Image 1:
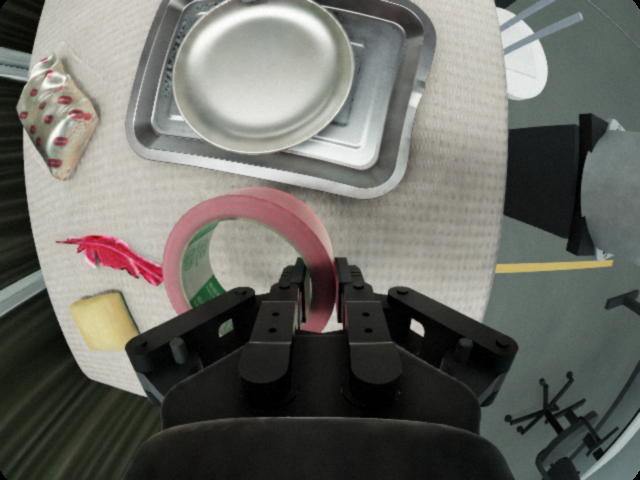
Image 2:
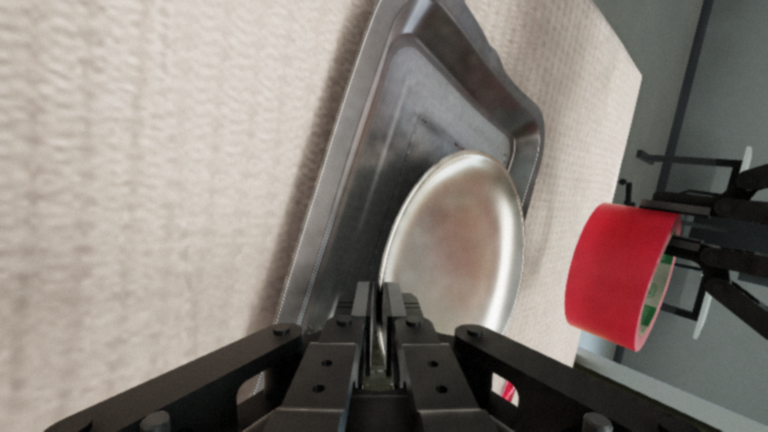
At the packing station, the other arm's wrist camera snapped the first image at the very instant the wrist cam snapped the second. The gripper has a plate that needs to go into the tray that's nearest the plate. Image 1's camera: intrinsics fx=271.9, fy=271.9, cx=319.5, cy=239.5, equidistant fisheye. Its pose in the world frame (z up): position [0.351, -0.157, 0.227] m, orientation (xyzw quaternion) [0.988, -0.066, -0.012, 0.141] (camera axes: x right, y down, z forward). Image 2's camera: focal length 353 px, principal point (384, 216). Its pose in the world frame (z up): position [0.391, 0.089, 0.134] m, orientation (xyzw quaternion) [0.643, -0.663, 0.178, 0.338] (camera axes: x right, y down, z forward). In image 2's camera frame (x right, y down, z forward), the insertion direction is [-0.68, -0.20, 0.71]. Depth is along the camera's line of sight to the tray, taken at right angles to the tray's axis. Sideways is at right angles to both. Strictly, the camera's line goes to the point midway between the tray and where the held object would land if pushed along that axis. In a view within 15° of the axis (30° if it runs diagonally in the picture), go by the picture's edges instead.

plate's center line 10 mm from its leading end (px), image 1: (259, 64)

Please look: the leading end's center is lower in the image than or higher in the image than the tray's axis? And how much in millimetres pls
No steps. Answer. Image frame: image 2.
lower, 0.4 mm
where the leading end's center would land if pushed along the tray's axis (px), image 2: (441, 267)
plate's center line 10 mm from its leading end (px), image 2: (464, 274)

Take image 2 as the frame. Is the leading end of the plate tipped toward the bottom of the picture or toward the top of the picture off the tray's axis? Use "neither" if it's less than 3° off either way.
down

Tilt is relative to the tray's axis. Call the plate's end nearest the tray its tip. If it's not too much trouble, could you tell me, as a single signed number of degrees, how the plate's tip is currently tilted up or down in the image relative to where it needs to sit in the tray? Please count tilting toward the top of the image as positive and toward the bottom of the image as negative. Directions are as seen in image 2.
-4.9°
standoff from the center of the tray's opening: 6.2 mm
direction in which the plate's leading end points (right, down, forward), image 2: [-0.69, -0.11, 0.72]
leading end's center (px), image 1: (261, 68)
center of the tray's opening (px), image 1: (266, 62)
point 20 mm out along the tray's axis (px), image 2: (464, 275)
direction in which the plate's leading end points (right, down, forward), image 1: [-0.08, -0.28, 0.96]
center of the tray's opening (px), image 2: (435, 264)
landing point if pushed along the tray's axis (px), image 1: (263, 71)
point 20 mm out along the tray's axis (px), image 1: (261, 54)

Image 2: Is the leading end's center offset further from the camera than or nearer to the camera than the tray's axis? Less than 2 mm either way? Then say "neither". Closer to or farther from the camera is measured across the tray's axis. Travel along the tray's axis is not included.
further

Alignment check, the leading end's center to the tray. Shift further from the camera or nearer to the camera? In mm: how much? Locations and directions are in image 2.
nearer, 7.6 mm
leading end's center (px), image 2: (450, 270)

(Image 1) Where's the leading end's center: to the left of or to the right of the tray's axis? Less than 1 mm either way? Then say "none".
left

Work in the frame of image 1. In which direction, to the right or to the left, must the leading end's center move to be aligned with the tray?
right
